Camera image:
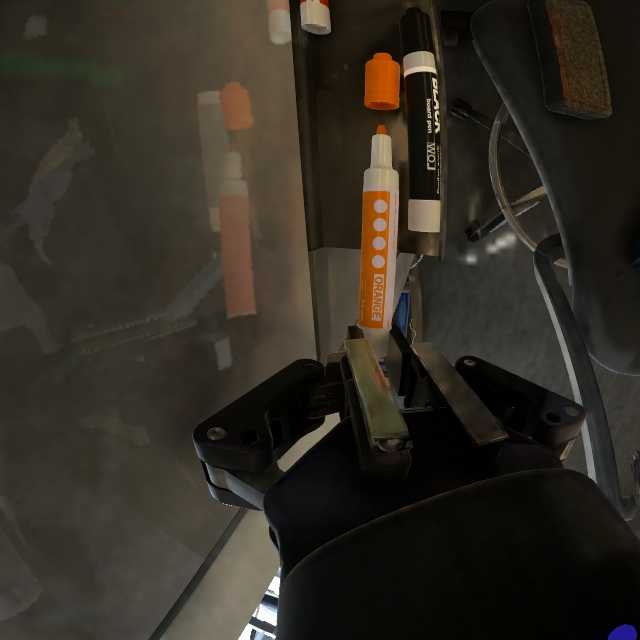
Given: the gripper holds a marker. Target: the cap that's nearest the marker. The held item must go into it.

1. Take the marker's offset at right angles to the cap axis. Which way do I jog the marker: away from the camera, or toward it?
away
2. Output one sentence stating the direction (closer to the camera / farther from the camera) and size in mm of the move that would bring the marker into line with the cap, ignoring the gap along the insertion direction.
Move it 7.0 mm farther from the camera.
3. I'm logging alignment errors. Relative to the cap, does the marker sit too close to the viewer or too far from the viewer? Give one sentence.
It sits too close to the viewer.
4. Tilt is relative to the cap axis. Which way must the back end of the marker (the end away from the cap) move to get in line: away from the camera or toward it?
Away from the camera
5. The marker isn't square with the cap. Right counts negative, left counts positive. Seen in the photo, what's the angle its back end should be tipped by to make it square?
2°
